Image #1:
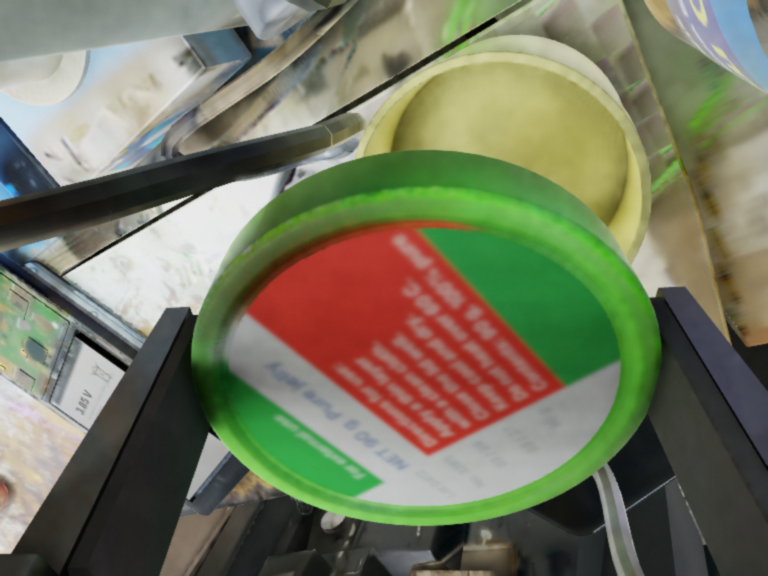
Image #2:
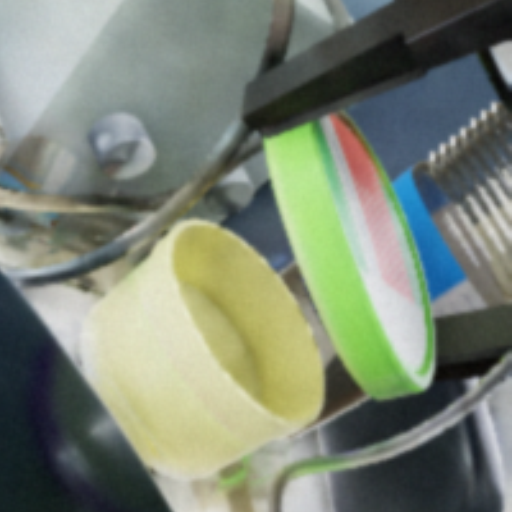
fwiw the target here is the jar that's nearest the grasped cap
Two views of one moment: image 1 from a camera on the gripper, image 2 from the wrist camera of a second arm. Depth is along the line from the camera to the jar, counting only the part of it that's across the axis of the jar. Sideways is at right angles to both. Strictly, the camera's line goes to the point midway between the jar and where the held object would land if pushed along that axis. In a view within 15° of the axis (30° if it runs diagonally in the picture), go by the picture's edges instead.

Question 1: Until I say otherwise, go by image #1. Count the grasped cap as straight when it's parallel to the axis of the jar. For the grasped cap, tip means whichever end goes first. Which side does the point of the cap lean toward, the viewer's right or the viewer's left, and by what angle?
The viewer's left, 16°
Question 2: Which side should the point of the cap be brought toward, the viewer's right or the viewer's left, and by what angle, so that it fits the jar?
The viewer's right, 16°
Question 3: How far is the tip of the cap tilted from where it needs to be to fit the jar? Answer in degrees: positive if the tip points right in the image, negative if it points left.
-16°
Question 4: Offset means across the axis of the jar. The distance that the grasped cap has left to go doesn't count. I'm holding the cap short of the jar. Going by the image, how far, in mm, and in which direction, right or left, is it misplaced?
3.0 mm, left
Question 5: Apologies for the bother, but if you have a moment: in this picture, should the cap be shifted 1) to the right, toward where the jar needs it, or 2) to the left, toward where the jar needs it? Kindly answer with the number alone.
1
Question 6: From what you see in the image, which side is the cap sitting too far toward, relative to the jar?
The left
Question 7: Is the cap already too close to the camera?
No
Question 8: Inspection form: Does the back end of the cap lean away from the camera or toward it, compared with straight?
The back end leans 2° away from the camera.
